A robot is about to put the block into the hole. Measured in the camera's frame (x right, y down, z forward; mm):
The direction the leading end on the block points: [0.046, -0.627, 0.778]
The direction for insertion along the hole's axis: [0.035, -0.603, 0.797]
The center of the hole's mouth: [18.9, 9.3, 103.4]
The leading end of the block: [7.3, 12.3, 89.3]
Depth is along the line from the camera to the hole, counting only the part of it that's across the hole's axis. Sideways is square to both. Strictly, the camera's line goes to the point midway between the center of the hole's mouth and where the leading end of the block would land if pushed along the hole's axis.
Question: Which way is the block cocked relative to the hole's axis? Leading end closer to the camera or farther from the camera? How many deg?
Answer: closer, 2 deg

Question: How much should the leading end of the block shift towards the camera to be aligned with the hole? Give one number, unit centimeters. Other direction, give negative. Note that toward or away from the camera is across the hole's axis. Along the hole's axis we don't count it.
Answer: -0.8

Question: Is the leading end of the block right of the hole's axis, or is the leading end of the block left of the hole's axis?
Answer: left

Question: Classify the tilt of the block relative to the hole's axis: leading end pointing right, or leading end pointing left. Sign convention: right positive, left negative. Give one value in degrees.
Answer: 1
